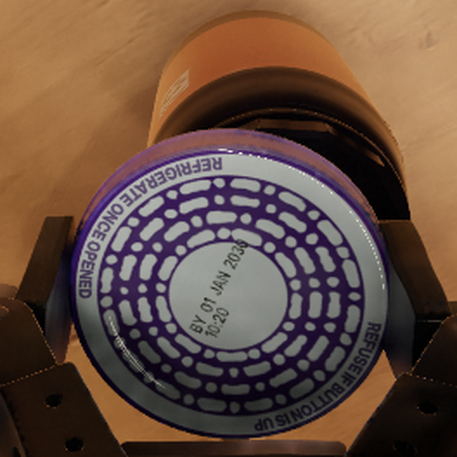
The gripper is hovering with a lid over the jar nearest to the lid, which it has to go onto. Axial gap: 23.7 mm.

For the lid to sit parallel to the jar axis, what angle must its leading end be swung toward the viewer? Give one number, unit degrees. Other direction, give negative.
1
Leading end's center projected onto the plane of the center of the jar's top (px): (224, 232)
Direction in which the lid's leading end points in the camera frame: [0.13, -0.25, 0.96]
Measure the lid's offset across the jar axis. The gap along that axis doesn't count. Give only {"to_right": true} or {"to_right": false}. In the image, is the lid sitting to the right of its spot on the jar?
{"to_right": false}
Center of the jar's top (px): (283, 245)
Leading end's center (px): (226, 278)
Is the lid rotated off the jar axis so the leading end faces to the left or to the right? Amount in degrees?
0 degrees
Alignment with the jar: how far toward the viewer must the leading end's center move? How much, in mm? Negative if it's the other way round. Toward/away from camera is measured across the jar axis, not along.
-5.0
